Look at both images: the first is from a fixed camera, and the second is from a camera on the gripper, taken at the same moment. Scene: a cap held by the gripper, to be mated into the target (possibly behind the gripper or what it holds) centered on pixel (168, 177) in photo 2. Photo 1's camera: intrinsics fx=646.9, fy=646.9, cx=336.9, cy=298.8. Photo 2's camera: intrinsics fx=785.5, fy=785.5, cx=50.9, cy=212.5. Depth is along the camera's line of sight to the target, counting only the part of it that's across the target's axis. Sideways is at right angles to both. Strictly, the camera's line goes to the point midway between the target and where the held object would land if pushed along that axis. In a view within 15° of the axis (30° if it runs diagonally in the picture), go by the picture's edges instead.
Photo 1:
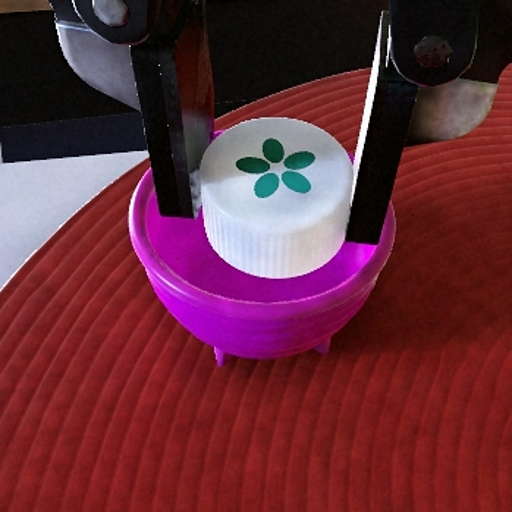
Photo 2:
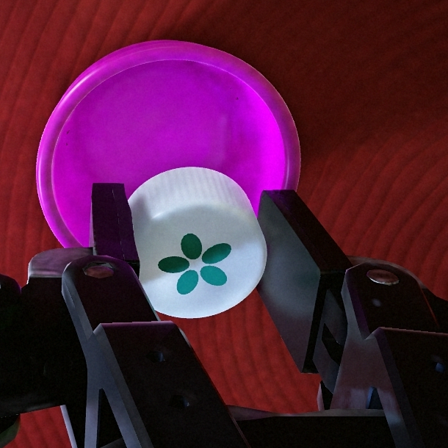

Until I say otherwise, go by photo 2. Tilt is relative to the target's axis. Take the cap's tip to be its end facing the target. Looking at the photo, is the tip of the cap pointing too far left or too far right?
It's pointing too far right.
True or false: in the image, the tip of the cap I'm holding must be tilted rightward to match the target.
False
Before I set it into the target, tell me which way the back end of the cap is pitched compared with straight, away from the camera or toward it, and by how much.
Away from the camera by 6°
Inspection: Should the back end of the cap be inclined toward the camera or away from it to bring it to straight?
The back end should be inclined 6° toward the camera.
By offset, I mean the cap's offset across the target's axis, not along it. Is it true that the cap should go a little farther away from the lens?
No
